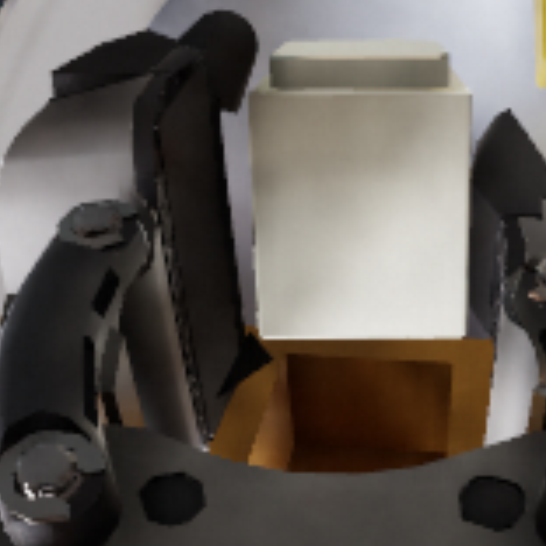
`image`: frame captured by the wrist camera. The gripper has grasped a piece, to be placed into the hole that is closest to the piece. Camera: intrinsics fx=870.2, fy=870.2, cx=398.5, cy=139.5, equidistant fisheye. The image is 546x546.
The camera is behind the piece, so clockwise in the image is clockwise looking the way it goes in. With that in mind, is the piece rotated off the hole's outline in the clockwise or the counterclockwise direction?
It's rotated off in the counterclockwise direction.
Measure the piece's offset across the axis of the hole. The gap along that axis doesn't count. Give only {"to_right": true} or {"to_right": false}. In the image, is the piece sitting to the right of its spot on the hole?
{"to_right": true}
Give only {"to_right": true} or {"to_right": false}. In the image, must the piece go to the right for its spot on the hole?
{"to_right": false}
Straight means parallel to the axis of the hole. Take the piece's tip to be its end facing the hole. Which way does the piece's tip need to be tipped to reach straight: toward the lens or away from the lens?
Away from the lens, by 13°.
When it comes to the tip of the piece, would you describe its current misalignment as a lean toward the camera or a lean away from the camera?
Toward
